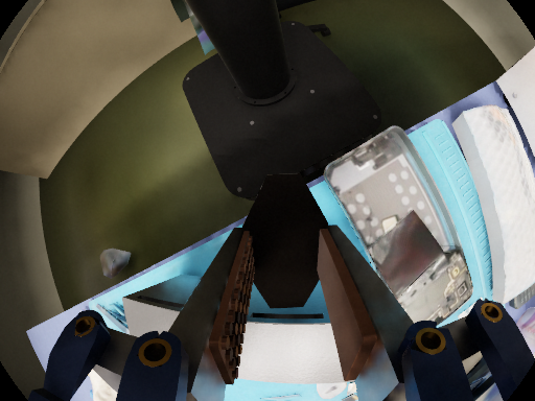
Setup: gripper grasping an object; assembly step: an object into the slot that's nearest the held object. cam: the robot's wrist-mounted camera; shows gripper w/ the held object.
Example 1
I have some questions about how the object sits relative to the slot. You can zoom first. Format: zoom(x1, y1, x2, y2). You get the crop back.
zoom(160, 110, 380, 330)
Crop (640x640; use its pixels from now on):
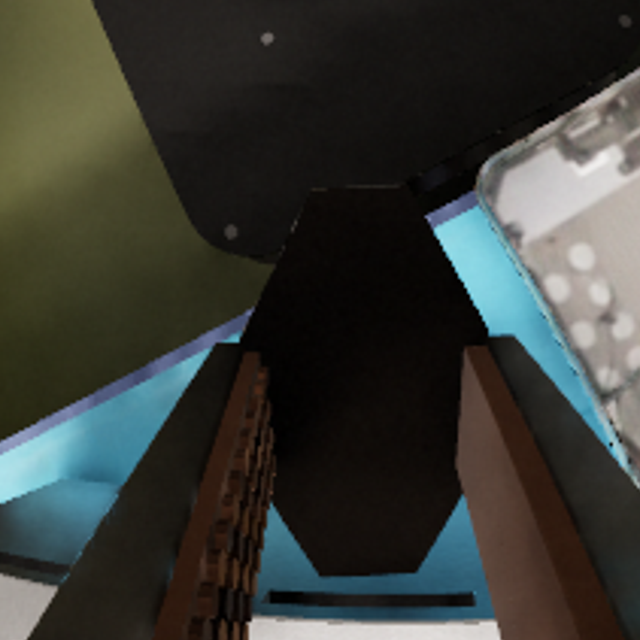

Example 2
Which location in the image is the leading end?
(368,572)

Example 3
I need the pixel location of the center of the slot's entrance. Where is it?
(368,600)

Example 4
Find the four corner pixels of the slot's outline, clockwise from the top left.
(268,589), (474,592), (475,606), (260,602)

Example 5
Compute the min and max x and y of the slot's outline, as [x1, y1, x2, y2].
[260, 589, 475, 606]

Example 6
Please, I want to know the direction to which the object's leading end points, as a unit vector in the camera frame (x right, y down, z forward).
[0.05, 0.96, 0.28]

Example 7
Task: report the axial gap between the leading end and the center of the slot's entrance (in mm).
4.5 mm

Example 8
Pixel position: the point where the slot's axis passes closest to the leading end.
(367,577)

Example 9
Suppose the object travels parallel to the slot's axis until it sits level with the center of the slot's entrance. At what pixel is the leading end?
(368,596)

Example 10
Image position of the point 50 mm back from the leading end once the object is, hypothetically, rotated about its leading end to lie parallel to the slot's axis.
(358,276)

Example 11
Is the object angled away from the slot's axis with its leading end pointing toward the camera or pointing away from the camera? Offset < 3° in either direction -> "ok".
Away

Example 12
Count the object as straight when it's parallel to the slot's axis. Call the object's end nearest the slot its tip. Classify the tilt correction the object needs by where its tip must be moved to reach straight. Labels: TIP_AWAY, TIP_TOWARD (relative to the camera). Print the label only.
TIP_TOWARD

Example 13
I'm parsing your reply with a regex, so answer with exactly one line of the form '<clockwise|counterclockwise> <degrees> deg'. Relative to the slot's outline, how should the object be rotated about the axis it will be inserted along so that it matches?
clockwise 8.6 deg

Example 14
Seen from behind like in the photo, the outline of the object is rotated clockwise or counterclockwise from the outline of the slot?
counterclockwise

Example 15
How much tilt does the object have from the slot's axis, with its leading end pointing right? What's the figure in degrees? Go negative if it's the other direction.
-0.6

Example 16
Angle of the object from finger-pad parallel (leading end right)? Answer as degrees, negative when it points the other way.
+0.6
